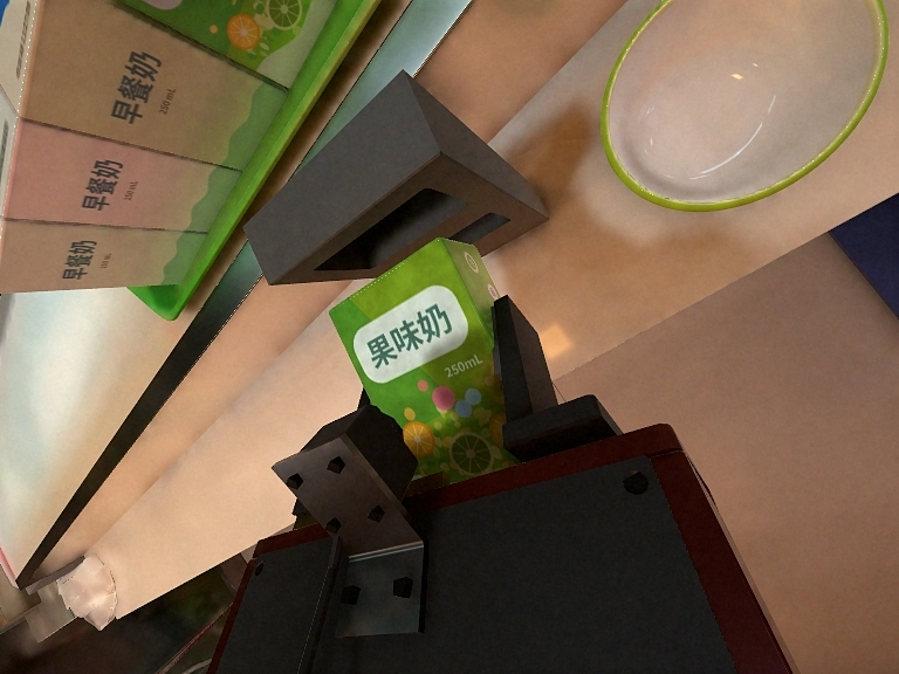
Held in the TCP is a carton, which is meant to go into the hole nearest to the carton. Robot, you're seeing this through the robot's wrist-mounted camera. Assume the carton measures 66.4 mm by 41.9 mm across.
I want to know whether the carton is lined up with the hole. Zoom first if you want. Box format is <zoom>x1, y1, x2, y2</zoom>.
<zoom>140, 110, 650, 620</zoom>
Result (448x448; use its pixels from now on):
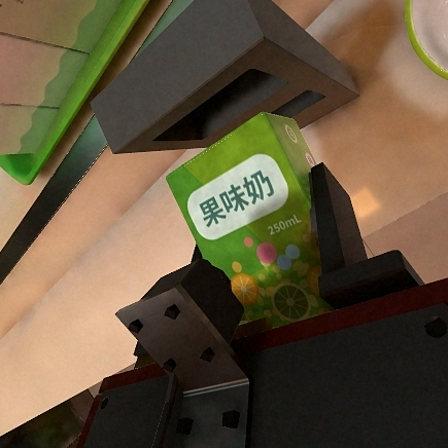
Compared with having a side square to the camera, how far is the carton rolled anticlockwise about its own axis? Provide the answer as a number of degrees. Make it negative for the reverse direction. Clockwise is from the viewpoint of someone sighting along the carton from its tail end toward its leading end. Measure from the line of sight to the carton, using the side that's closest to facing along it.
28
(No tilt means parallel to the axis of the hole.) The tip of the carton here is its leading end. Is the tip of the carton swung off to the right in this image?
No.
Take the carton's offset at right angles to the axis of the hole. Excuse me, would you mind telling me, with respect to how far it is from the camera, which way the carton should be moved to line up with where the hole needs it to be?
Nearer the camera
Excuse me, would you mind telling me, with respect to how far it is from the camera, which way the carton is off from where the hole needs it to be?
Too far from the camera
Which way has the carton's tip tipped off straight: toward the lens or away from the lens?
Away from the lens, by 2°.
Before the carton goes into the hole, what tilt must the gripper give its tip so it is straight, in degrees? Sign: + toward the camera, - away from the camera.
+2°
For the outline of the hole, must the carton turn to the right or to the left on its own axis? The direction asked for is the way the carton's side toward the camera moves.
left
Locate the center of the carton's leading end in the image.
x=230, y=146
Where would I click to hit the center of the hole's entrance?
x=222, y=111
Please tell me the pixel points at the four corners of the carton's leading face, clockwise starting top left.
x=162, y=176, x=262, y=109, x=294, y=117, x=209, y=170
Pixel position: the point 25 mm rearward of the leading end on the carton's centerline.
x=251, y=187
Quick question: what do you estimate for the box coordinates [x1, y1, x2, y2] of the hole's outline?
[150, 66, 291, 141]
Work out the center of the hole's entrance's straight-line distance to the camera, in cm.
16.7 cm
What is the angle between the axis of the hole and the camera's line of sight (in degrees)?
72
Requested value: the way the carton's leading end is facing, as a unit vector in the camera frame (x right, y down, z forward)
[-0.44, -0.90, 0.03]
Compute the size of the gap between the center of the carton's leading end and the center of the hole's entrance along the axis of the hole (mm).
17
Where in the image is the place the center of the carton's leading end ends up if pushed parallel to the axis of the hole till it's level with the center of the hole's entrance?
x=217, y=116
